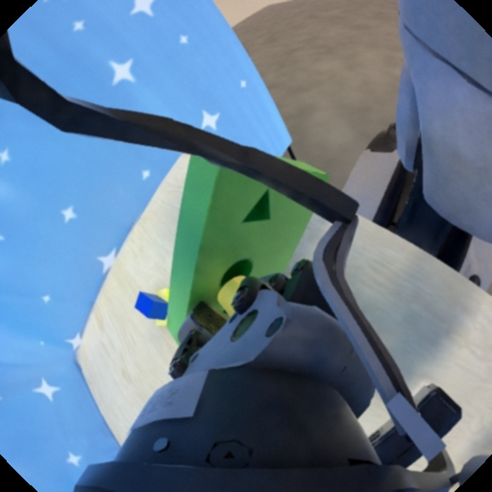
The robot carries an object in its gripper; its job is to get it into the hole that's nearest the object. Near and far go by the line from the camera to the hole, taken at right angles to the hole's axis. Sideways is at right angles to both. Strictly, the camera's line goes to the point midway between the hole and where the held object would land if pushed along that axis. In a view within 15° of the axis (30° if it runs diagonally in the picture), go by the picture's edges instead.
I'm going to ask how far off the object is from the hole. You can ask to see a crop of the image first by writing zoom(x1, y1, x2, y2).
zoom(200, 240, 300, 340)
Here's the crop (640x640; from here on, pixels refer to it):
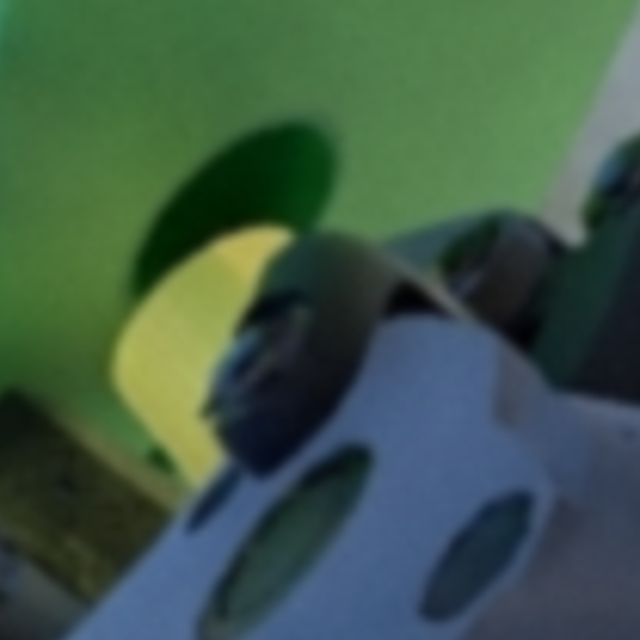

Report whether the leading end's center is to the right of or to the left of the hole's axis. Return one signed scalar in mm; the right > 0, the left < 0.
-9.6

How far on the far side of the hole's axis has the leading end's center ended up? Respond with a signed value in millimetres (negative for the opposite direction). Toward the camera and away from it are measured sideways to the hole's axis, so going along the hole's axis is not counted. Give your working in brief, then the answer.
Leading end at (211, 319), hole at (237, 227)
Gap along the axis ≈ 0.7 mm
Pushed straight in, it lands at (207, 315)
Its miss has a component of 44.3 px further from the camera
Scale that way ≈ 4.0 px/mm
Offset = 44.3 / 4.0 = 11.1 mm
Final answer: 11.1
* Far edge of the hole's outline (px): (275, 272)
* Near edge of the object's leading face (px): (167, 276)
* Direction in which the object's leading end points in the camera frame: [-0.62, -0.55, 0.56]
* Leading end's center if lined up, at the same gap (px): (241, 231)
